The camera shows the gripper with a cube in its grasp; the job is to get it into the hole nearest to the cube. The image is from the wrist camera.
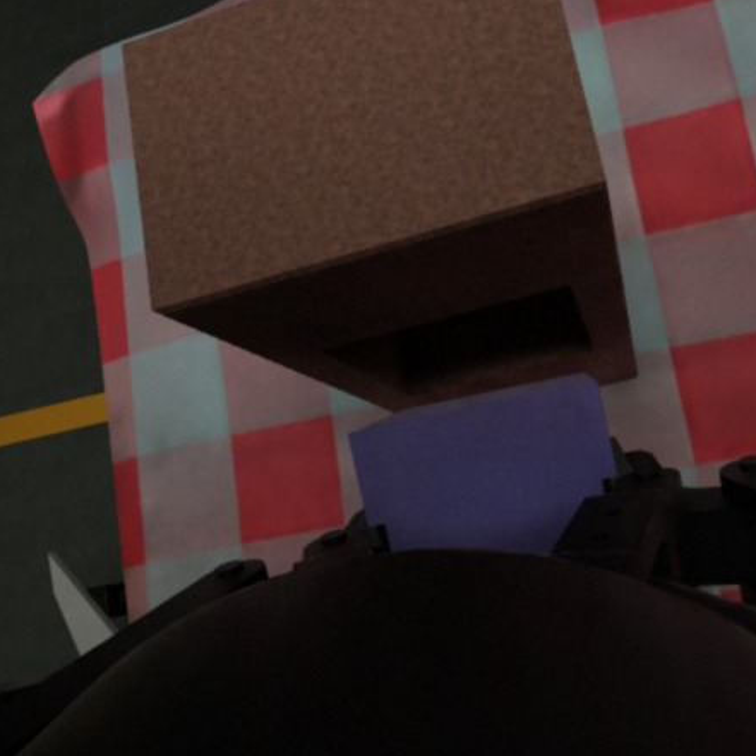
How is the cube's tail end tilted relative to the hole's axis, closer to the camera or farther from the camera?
farther
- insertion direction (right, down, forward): [-0.20, -0.96, 0.20]
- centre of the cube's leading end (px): [482, 396]
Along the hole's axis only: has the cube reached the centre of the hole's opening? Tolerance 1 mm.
no
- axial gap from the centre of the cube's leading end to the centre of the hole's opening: 12.4 mm
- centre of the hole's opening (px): [475, 350]
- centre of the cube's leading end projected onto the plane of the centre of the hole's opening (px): [472, 346]
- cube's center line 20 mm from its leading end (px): [501, 480]
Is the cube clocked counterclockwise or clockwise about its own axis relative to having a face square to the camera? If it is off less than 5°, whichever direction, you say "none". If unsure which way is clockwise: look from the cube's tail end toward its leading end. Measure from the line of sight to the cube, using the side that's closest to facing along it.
counterclockwise
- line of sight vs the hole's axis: 73.9°
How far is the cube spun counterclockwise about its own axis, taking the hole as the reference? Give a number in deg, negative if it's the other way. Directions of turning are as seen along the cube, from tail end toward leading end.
-5.3
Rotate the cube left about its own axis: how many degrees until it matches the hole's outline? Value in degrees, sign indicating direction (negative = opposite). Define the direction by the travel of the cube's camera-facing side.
5.3
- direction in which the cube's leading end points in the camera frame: [-0.21, -0.98, -0.06]
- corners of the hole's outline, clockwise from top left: [319, 351], [569, 284], [595, 350], [409, 396]
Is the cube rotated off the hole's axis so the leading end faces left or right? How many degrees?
0.8° left
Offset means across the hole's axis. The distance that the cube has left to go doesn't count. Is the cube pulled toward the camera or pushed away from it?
pulled
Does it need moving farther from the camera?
Yes.
